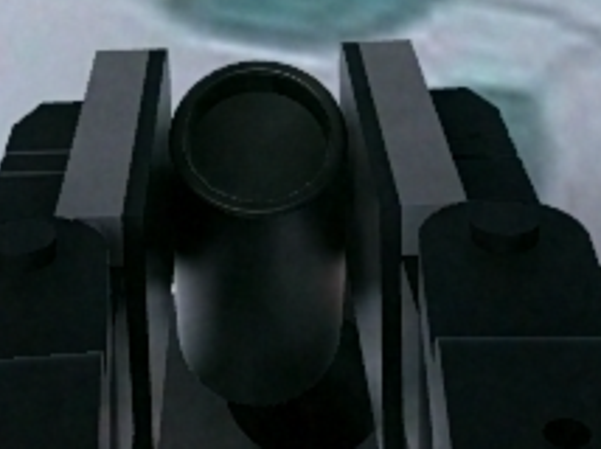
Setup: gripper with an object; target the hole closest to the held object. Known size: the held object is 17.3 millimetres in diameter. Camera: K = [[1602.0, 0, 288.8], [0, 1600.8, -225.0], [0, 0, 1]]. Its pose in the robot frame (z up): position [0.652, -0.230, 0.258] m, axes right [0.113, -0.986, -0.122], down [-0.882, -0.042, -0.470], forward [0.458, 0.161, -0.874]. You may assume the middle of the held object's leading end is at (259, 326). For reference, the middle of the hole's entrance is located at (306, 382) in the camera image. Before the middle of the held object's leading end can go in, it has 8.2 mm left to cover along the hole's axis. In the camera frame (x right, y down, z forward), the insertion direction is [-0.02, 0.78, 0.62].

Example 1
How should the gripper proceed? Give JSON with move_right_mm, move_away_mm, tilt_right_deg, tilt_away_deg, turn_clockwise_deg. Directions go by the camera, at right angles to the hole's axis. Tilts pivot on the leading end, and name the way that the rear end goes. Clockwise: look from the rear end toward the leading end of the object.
{"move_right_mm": 5.3, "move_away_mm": -1.4, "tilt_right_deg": 0, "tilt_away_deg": 8, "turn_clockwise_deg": 0}
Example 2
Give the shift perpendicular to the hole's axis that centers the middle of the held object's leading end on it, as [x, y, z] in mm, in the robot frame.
[-0.8, -5.4, -0.1]
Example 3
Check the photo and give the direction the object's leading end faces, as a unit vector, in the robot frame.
[-0.27, 0.10, -0.96]
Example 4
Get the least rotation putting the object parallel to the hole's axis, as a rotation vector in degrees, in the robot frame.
[0, 8, 1]
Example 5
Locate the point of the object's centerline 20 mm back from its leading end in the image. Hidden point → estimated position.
(259, 237)
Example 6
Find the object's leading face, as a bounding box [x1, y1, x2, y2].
[178, 250, 340, 406]
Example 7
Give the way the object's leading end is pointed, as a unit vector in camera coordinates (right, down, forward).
[-0.01, 0.69, 0.73]
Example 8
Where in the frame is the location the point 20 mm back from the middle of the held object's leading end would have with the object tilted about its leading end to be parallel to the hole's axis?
(261, 210)
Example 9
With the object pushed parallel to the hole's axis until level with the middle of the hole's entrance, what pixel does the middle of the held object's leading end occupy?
(258, 368)
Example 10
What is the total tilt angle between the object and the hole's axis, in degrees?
8
